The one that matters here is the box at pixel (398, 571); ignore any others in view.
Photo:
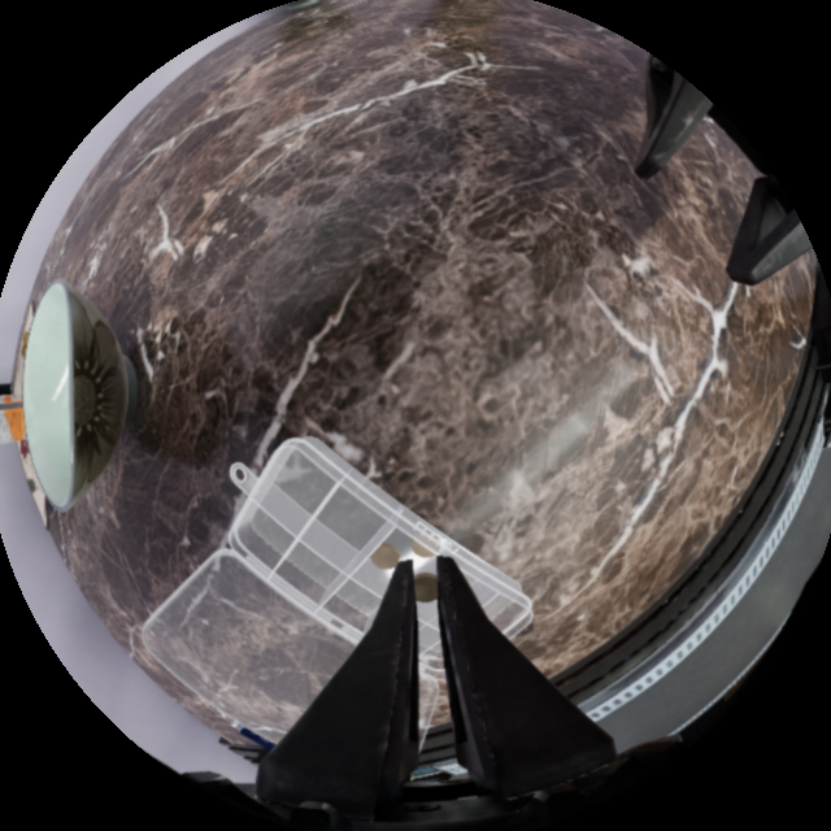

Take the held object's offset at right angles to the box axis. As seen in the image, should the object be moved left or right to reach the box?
Left
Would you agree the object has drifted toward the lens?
No
